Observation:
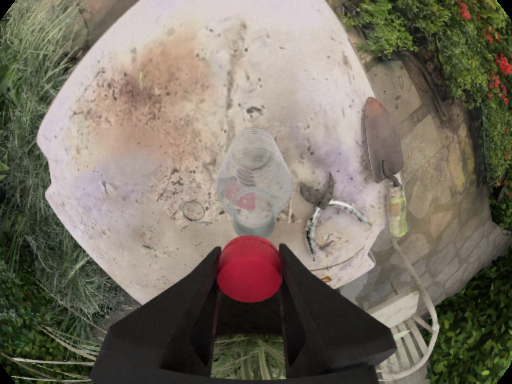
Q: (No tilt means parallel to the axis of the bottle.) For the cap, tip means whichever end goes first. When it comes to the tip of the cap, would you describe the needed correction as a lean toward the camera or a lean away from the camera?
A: Toward
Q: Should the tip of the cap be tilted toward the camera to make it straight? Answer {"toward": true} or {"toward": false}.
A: {"toward": true}
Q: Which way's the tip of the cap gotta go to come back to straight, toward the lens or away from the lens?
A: Toward
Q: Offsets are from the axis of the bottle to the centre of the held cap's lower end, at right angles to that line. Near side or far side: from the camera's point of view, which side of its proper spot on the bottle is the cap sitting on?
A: Far side
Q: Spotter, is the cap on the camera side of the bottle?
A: No
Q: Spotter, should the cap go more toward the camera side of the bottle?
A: Yes
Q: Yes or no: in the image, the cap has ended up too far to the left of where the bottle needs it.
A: Yes
